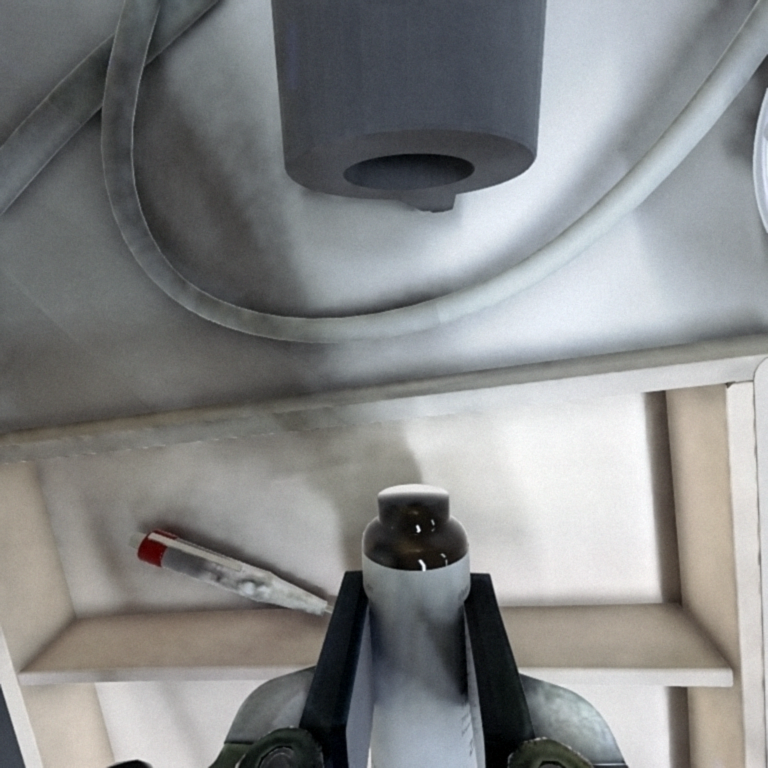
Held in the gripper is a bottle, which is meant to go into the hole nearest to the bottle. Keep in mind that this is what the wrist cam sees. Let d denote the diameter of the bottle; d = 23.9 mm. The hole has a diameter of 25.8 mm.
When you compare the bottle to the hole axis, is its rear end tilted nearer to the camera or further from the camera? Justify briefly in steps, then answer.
If it were straight, the bottle would be seen about 120° from end-on
It's seen about 109° from end-on
Its rear end leans 120 - 109 = 11° nearer to the camera, so its leading end points further from the camera
So: Nearer
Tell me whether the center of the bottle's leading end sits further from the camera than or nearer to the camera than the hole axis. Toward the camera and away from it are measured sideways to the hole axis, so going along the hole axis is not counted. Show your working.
Leading end at (413, 495), hole at (408, 174)
Gap along the axis ≈ 66.8 mm
Pushed straight in, it lands at (409, 163)
Its miss has a component of 11.0 px nearer to the camera
Scale that way ≈ 1.49 px/mm
Offset = 11.0 / 1.49 = 7.4 mm
So: Nearer
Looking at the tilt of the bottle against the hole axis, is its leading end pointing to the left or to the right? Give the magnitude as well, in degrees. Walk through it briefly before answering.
Leading end at (413, 495)
50 mm back along its center line: (421, 710)
If it were straight, that would be at (414, 670)
The difference has a component of 5.8 px to the right
At about 4.14 px/mm, that's 5.8 / 4.14 = 1.4 mm
Its rear end leans asin(1.4 / 50) = 2° that way, so its leading end points to the left
So: Left, 2°
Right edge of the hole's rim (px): (474, 171)
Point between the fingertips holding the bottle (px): (418, 607)
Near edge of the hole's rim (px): (407, 153)
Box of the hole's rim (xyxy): [342, 153, 474, 190]
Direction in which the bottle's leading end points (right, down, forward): [-0.04, -1.00, -0.05]
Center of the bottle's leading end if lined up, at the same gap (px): (411, 479)
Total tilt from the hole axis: 12°
